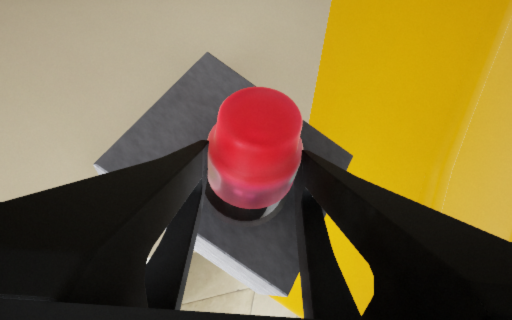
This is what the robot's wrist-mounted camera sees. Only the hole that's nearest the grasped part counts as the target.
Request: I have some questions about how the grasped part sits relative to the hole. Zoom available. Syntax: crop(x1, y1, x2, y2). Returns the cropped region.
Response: crop(150, 80, 320, 250)
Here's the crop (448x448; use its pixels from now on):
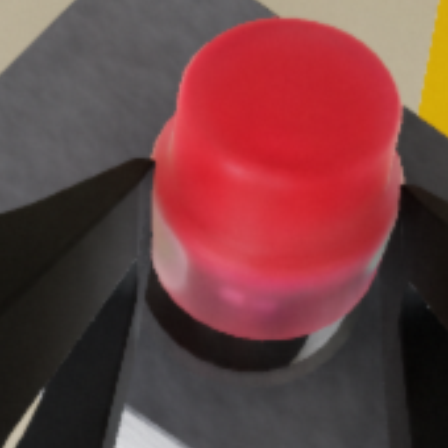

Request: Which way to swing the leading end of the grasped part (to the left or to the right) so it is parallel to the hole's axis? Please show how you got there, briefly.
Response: Leading end at (266, 236)
30 mm back along its center line: (291, 84)
If it were straight, that would be at (341, 148)
The difference has a component of 43.7 px to the left
At about 8.22 px/mm, that's 43.7 / 8.22 = 5.3 mm
Its rear end leans asin(5.3 / 30) = 10° that way, so its leading end points to the right
So: left

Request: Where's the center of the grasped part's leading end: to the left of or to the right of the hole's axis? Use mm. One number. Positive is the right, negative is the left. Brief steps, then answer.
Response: Leading end at (266, 236), hole at (250, 256)
Gap along the axis ≈ 7.4 mm
Pushed straight in, it lands at (252, 252)
Its miss has a component of 1.7 px to the right
Scale that way ≈ 6.23 px/mm
Offset = 1.7 / 6.23 = 0.3 mm
So: 0.3

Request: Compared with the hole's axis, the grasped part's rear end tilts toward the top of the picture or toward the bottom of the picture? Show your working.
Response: Leading end at (266, 236)
30 mm back along its center line: (291, 84)
If it were straight, that would be at (341, 148)
The difference has a component of 63.6 px toward the top of the picture
At about 7.58 px/mm, that's 63.6 / 7.58 = 8.4 mm
Its rear end leans asin(8.4 / 30) = 16° that way, so its leading end points toward the bottom of the picture
So: up
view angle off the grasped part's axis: 37°
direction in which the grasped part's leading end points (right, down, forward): [-0.11, 0.62, 0.77]
